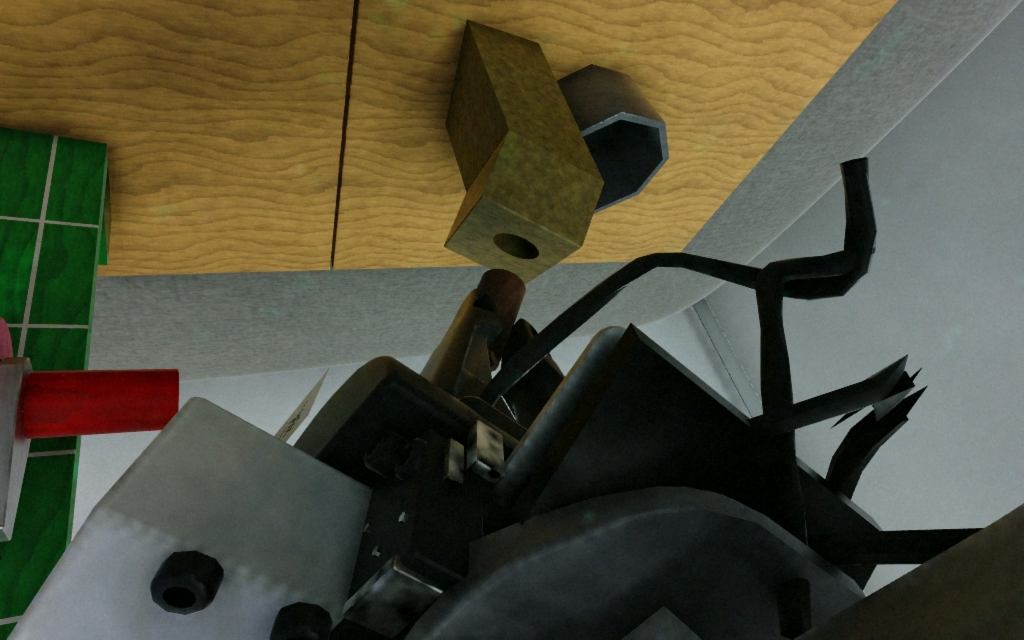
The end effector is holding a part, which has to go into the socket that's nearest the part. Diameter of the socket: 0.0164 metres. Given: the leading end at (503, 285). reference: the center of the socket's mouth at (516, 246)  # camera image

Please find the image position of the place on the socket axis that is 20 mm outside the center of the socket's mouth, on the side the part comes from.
(495, 298)
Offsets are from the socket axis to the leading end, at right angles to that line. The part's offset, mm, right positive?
0.8 mm
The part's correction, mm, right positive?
-0.8 mm
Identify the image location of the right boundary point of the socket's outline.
(538, 255)
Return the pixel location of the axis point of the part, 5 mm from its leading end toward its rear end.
(499, 296)
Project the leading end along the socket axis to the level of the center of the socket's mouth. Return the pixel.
(520, 241)
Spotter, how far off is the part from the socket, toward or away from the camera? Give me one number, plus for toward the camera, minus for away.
+5.4 mm
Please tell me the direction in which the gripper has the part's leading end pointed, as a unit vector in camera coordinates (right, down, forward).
[0.28, -0.74, 0.61]
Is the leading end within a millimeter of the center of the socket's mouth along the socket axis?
no
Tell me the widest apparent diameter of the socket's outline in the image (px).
49
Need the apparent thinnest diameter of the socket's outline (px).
20
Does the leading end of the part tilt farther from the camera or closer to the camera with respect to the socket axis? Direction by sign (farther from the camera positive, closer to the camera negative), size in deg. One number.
20.5
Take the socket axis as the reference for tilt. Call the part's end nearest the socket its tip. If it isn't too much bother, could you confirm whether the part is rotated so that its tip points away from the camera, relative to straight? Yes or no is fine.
Yes
